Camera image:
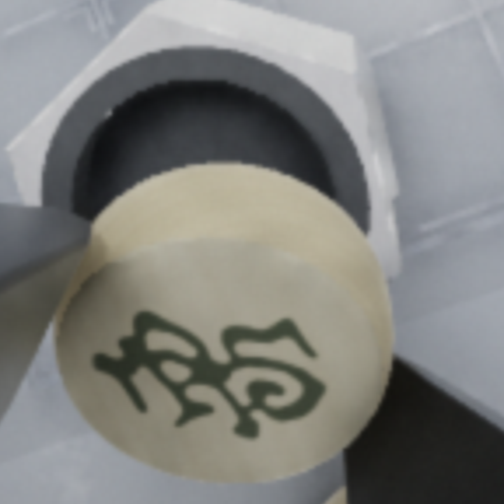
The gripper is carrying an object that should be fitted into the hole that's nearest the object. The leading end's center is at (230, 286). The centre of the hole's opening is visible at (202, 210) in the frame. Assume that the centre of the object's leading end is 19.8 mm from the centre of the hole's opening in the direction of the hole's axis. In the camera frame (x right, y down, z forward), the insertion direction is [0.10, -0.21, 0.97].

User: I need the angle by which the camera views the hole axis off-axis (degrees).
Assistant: 24°
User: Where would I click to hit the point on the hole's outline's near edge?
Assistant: (245, 87)
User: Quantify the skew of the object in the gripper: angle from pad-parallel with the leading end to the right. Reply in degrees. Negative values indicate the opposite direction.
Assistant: 0
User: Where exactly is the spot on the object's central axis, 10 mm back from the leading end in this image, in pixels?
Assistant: (221, 348)
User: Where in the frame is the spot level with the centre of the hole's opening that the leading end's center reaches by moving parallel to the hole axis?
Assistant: (249, 220)
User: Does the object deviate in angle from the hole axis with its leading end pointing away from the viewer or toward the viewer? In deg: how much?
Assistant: Toward, 11°
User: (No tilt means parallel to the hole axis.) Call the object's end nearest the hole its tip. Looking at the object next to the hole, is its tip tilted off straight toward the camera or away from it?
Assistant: Its tip is tilted off toward the camera.
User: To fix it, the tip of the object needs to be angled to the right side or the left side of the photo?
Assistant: It needs to be angled to the right side.
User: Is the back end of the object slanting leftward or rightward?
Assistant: It slants rightward.
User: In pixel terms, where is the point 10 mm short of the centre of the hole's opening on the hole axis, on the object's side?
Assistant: (189, 239)
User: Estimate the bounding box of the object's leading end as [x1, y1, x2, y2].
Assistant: [83, 157, 381, 396]
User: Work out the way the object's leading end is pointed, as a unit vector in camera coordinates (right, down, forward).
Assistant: [0.07, -0.42, 0.90]
